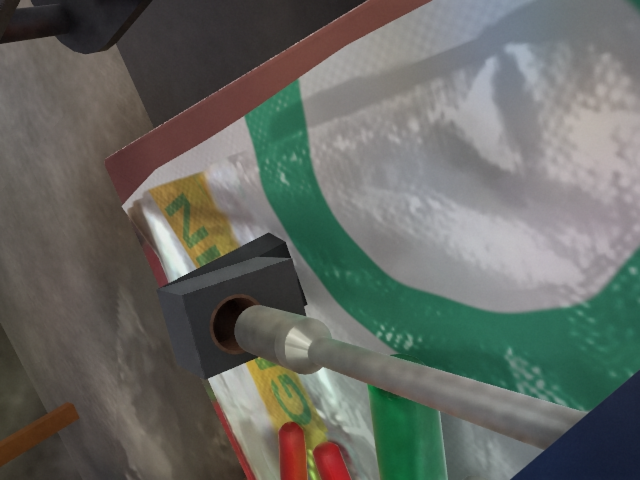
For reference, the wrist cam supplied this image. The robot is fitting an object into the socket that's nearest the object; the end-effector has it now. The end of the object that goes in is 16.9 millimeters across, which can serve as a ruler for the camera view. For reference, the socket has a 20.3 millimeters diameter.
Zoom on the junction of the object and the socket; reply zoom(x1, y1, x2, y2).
zoom(150, 200, 370, 420)
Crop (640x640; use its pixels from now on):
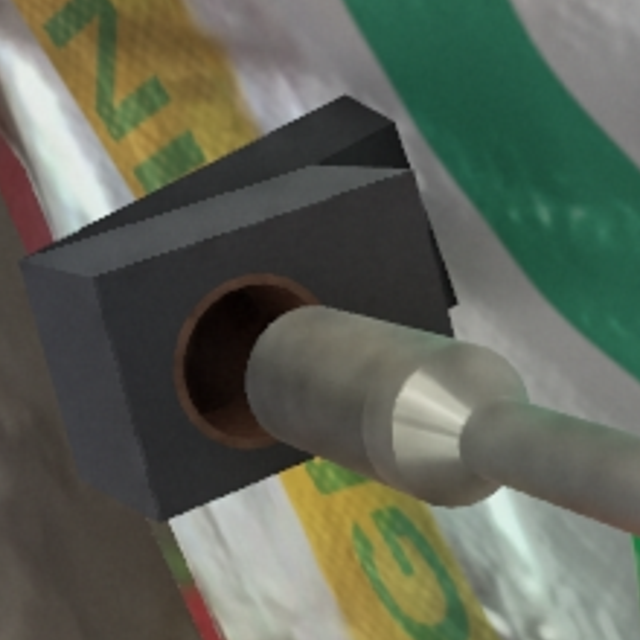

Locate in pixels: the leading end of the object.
(309, 375)

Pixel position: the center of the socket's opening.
(257, 361)

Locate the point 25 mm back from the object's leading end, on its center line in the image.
(407, 409)

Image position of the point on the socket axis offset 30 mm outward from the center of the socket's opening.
(361, 391)

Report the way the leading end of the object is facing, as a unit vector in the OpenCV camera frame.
[-0.51, -0.02, 0.86]

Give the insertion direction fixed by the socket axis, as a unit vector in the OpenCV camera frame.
[-0.52, 0.01, 0.85]

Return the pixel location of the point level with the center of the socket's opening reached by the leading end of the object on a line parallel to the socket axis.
(237, 354)

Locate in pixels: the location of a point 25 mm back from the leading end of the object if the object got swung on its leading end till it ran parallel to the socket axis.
(409, 403)

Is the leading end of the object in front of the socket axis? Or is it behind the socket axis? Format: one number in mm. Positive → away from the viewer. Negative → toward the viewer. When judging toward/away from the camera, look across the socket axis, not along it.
-2.9

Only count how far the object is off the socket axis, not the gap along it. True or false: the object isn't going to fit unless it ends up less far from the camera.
False

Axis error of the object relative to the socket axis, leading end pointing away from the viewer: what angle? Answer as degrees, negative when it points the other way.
0

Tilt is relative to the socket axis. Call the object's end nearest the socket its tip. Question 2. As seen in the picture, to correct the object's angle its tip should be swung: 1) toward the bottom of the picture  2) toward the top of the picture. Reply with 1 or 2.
1

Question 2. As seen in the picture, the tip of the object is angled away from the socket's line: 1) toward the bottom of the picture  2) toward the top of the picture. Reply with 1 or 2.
2
